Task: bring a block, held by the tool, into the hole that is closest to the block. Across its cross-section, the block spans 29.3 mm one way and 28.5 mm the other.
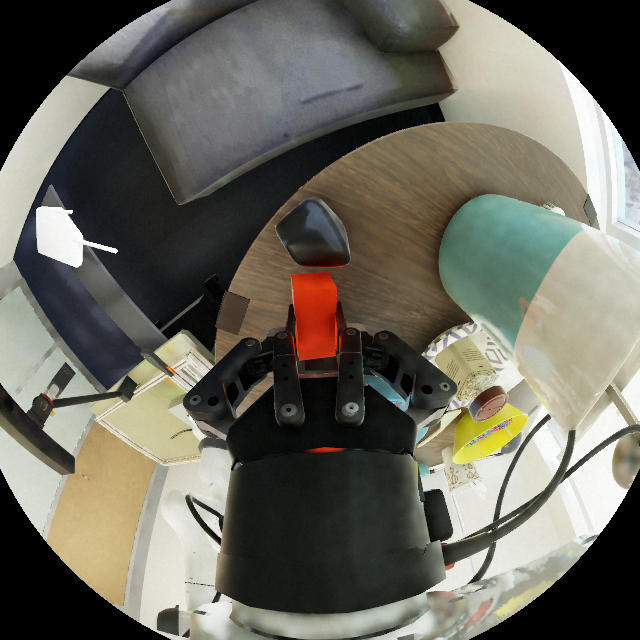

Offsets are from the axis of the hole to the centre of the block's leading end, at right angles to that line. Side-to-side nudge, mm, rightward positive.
6.4 mm
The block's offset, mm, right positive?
-6.4 mm
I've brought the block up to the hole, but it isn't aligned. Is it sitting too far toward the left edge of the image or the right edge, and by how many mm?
The left edge, 6.4 mm
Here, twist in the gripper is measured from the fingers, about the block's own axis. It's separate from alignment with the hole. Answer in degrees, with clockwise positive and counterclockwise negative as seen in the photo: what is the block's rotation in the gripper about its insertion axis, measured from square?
-7°
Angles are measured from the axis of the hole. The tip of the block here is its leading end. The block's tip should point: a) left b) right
a
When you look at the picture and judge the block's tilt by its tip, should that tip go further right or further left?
The tip should go further left.
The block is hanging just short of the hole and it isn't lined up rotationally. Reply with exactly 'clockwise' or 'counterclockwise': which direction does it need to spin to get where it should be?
clockwise
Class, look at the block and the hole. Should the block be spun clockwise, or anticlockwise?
clockwise
